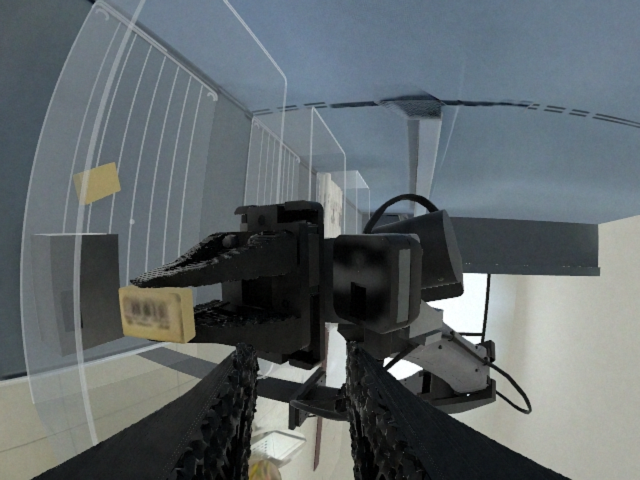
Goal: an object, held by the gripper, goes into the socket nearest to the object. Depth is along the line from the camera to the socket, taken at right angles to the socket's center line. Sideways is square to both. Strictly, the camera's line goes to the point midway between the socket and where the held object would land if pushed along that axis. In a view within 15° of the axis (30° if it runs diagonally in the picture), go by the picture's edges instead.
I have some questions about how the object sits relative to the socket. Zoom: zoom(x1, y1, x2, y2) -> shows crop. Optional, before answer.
zoom(10, 180, 220, 390)
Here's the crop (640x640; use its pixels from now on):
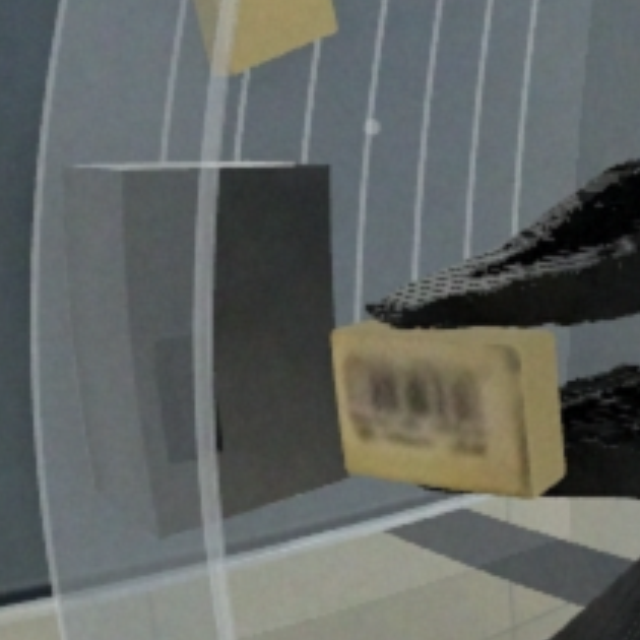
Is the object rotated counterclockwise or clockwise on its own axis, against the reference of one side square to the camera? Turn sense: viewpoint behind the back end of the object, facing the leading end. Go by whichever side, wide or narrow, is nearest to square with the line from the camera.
Counterclockwise
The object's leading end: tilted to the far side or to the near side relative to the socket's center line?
Near side
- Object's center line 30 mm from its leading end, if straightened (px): [497, 436]
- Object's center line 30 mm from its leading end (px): [532, 413]
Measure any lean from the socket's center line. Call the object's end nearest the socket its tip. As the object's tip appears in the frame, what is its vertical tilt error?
Tip tilted down
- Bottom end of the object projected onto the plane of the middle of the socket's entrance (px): [197, 340]
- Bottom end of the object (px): [356, 395]
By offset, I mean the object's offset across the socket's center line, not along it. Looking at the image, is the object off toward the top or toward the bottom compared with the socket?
It's off toward the top of the image.
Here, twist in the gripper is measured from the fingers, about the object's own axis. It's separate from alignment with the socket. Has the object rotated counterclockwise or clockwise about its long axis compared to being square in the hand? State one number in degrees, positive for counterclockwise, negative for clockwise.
0
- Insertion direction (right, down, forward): [-0.95, -0.04, 0.30]
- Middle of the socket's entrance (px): [188, 398]
